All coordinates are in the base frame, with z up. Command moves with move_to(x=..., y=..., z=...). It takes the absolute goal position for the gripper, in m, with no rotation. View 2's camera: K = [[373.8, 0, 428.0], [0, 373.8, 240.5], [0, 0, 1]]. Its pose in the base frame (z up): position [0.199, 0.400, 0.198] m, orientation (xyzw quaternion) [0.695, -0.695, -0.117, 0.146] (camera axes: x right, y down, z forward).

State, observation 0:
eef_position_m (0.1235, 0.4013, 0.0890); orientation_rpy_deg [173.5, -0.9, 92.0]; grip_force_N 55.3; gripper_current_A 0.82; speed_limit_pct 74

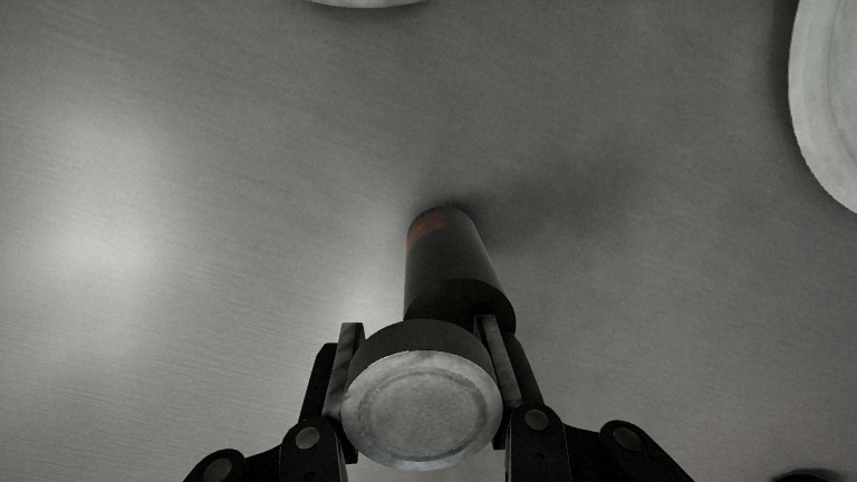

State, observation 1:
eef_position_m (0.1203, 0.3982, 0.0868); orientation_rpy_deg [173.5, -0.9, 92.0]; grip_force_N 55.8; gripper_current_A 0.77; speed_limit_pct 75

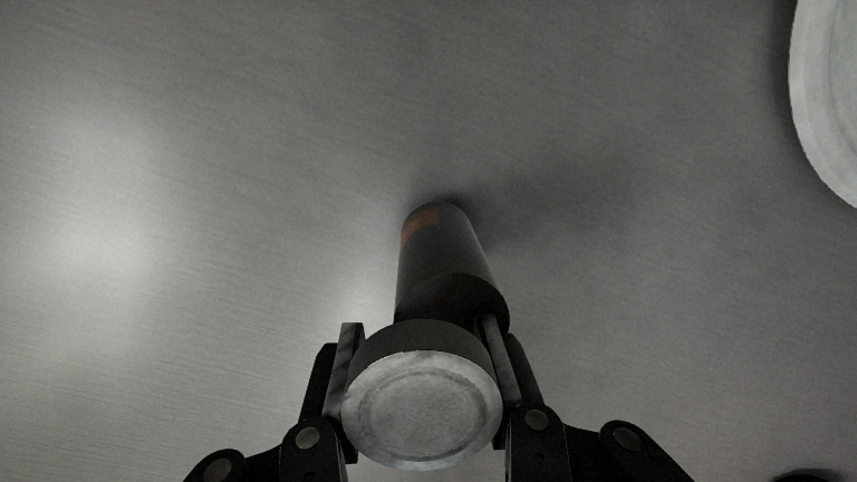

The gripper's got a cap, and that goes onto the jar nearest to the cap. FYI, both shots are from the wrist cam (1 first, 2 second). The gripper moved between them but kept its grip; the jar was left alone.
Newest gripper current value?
0.77 A
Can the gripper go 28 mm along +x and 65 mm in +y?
move_to(x=0.1483, y=0.4632, z=0.0868)
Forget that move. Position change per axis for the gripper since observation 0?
(-0.0032, -0.0031, -0.0022)
